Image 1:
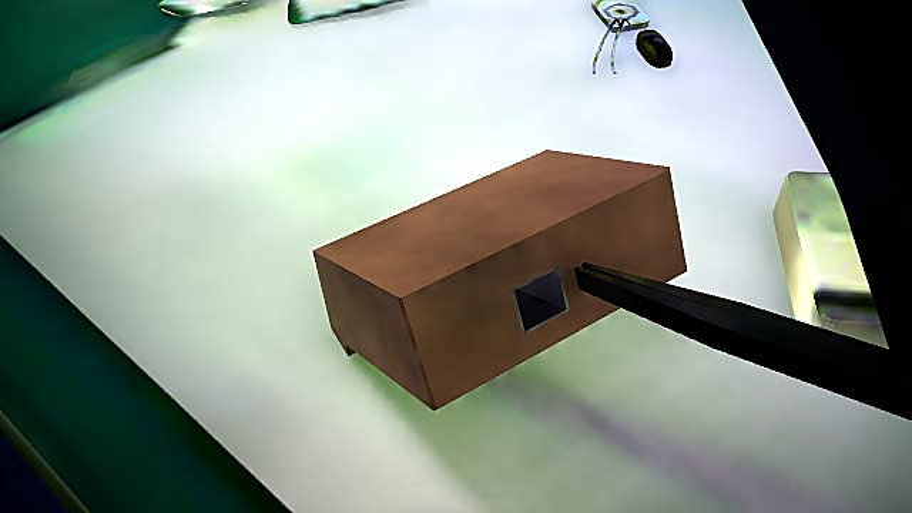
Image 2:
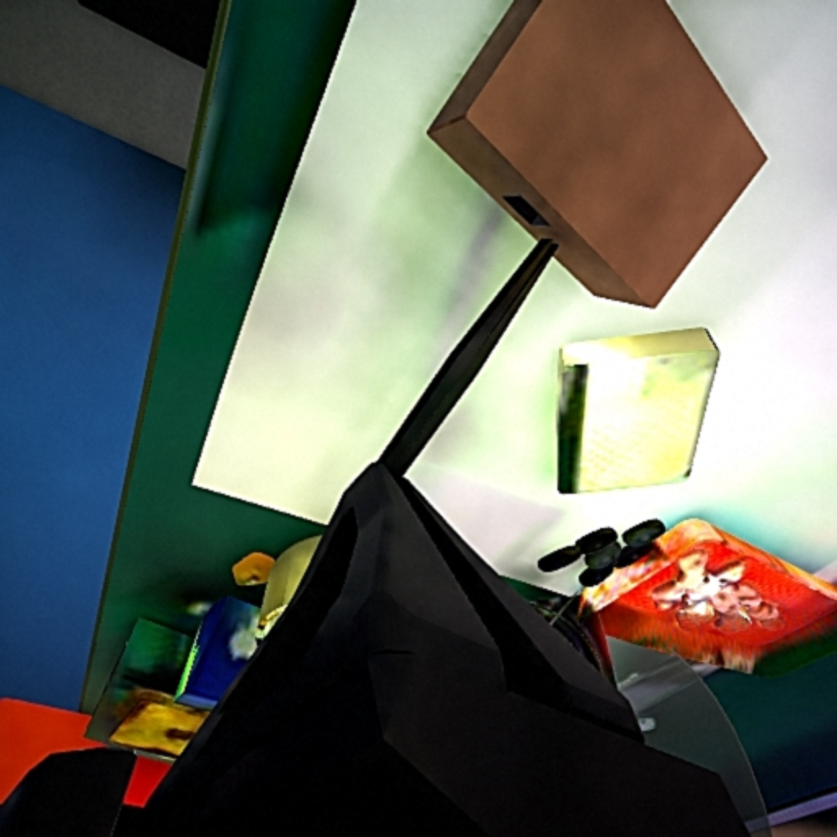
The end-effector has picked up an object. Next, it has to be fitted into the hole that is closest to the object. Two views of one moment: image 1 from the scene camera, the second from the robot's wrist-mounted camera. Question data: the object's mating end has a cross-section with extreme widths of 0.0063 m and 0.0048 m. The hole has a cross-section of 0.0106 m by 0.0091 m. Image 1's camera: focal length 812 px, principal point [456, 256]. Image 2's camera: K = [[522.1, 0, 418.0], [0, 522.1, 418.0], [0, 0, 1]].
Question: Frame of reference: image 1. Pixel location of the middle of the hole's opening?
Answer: [541, 300]
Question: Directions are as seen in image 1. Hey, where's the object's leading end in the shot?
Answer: [581, 275]
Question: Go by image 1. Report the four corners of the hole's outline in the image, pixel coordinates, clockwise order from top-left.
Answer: [514, 290], [557, 269], [566, 309], [524, 331]
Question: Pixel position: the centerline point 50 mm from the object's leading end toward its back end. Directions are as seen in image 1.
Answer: [795, 348]
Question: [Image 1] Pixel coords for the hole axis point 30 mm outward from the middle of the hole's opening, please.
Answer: [645, 343]
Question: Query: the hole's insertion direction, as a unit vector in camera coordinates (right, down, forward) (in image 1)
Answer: [-0.49, -0.19, 0.85]
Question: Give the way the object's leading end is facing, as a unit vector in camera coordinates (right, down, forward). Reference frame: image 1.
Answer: [-0.50, -0.20, 0.84]
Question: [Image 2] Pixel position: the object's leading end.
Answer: [550, 241]
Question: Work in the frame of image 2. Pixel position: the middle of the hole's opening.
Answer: [526, 211]
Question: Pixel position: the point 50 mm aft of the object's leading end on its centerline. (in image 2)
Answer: [435, 404]
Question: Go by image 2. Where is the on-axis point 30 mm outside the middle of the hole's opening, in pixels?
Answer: [454, 313]
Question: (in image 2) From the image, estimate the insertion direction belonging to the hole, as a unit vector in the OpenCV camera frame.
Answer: [0.58, -0.81, -0.11]
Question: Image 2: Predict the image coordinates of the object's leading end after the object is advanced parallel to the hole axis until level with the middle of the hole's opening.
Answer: [554, 235]
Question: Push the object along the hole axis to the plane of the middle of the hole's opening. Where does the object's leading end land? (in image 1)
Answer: [576, 274]
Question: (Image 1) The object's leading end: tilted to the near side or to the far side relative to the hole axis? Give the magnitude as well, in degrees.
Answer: Near side, 0.7 degrees
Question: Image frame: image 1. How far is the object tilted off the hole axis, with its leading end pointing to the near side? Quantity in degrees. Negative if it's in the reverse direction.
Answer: 0.7
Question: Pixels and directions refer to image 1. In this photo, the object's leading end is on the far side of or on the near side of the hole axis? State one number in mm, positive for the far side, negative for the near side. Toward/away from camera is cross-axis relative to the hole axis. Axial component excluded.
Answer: 6.1
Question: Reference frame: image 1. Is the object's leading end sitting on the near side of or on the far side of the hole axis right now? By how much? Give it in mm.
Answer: Far side, 6.1 mm
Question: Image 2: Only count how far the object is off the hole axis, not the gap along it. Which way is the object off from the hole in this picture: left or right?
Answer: right
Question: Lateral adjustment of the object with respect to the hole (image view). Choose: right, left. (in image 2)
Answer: Left
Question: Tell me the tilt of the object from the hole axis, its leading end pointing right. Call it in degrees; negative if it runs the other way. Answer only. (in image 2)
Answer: -0.4
